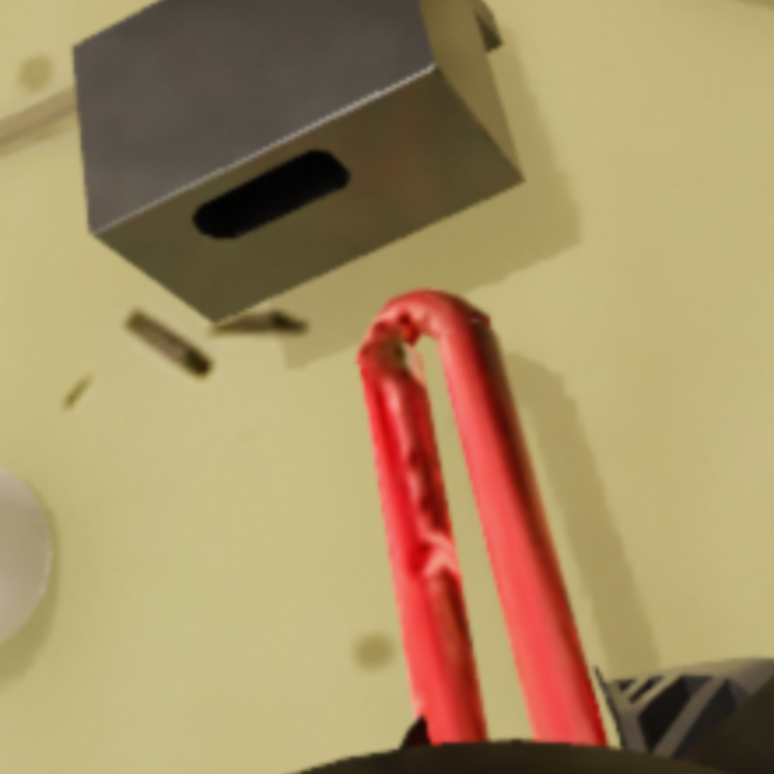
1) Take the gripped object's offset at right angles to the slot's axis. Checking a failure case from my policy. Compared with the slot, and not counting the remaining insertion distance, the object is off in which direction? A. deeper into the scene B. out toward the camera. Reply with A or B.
A
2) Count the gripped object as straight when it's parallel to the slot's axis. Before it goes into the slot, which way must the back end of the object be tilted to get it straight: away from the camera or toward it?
The back end must be tilted 4.0° toward the camera.
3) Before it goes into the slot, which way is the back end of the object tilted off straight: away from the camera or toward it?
The back end is tilted 4.0° away from the camera.
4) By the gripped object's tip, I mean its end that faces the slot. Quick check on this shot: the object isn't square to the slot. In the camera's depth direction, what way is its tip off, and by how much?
Toward the camera, 4.0°
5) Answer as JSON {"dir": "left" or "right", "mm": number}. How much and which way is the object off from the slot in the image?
{"dir": "right", "mm": 18.0}
